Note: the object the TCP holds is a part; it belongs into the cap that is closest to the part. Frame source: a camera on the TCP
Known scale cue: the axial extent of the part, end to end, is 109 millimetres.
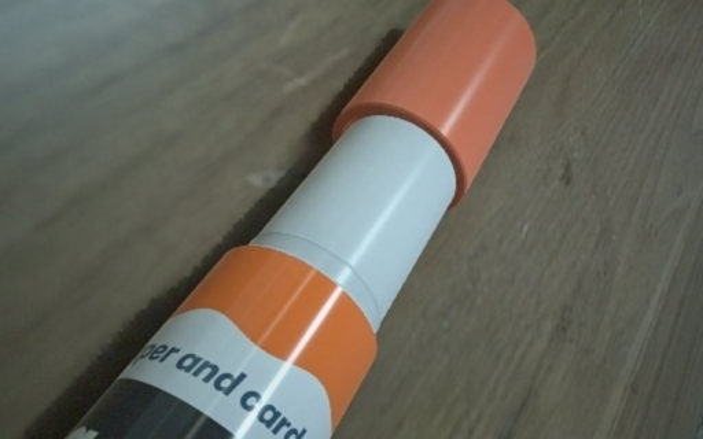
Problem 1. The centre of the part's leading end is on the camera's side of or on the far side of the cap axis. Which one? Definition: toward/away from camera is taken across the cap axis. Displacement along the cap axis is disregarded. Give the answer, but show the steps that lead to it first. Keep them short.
Leading end at (396, 168), cap at (395, 164)
Gap along the axis ≈ 1.9 mm
Pushed straight in, it lands at (401, 160)
Its miss has a component of 6.1 px towards the camera
Scale that way ≈ 3.7 px/mm
Offset = 6.1 / 3.7 = 1.6 mm
Final answer: Camera's side
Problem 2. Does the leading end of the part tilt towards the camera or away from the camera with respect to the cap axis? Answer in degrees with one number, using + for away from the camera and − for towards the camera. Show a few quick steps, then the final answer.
Leading end at (396, 168)
30 mm back along its center line: (303, 301)
If it were straight, that would be at (301, 313)
The difference has a component of 9.2 px towards the camera
At about 2.69 px/mm, that's 9.2 / 2.69 = 3.4 mm
Its tail end leans asin(3.4 / 30) = 7° that way, so its leading end points away from the camera
Final answer: 7
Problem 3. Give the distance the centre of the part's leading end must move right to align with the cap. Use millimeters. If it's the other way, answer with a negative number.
-0.5
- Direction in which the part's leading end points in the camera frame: [0.46, -0.65, 0.61]
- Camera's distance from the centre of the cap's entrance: 10.2 cm
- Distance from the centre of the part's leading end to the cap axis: 1.7 mm
